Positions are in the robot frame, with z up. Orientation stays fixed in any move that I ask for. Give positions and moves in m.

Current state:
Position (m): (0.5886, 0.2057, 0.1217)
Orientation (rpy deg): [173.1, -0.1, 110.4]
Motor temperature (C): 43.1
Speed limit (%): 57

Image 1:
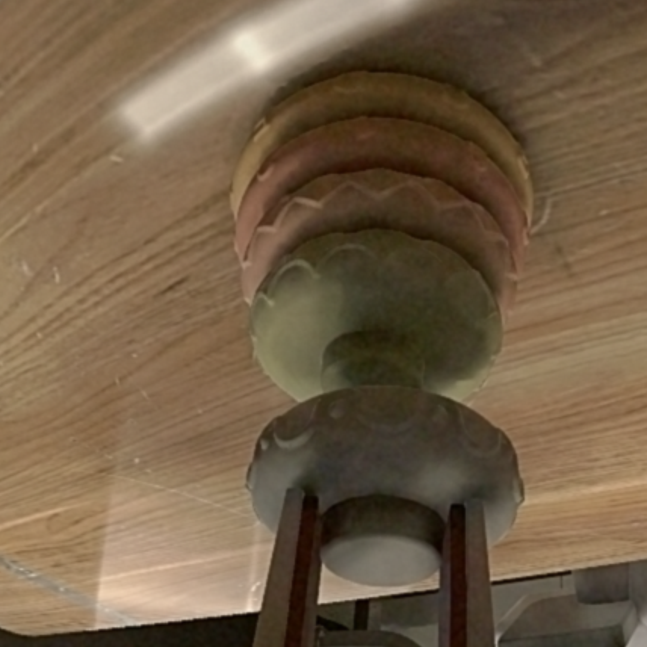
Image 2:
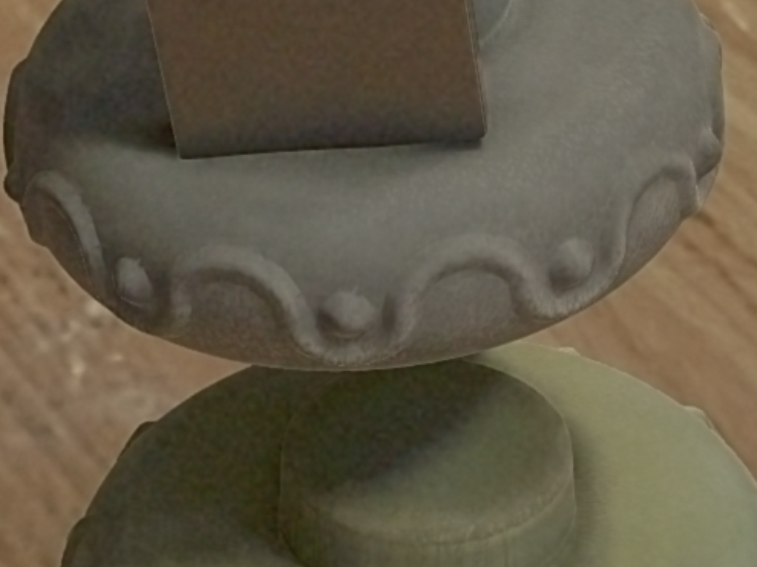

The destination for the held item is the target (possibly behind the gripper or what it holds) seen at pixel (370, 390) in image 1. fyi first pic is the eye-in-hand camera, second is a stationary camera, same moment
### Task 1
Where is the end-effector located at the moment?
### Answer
(0.5886, 0.2057, 0.1217)
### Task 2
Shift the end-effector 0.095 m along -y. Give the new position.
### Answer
(0.5886, 0.1107, 0.1217)
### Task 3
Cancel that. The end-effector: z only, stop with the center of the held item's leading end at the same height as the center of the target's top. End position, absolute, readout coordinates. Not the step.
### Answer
(0.5886, 0.2057, 0.0991)
